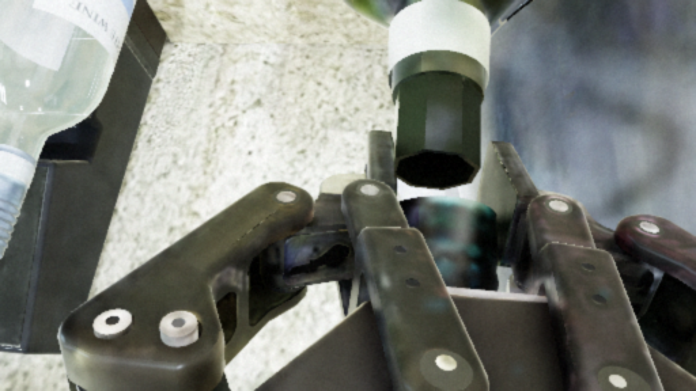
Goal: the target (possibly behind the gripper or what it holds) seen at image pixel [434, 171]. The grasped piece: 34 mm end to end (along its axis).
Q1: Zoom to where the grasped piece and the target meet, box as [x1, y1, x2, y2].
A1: [360, 130, 540, 310]
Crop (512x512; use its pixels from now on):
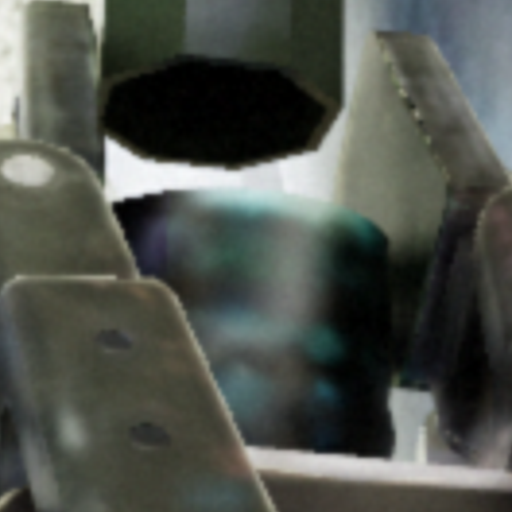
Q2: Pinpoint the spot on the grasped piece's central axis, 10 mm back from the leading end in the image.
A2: (224, 347)
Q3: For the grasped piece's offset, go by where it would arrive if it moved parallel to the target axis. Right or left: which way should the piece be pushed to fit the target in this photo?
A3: It should be pushed to the left.
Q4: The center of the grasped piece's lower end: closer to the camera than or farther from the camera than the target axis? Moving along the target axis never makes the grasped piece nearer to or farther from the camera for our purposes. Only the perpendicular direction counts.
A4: farther
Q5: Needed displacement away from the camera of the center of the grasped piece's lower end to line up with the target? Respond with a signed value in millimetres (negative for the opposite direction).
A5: -2.2
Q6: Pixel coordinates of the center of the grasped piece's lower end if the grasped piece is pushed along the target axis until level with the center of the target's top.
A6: (230, 127)
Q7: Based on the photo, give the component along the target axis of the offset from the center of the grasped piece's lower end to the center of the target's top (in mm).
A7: 13.4
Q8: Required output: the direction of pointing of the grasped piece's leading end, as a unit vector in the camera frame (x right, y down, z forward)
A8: [0.08, -0.92, 0.39]
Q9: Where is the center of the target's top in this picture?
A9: (212, 116)
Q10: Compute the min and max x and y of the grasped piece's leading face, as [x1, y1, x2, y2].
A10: [67, 186, 389, 302]
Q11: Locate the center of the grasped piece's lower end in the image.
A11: (226, 249)
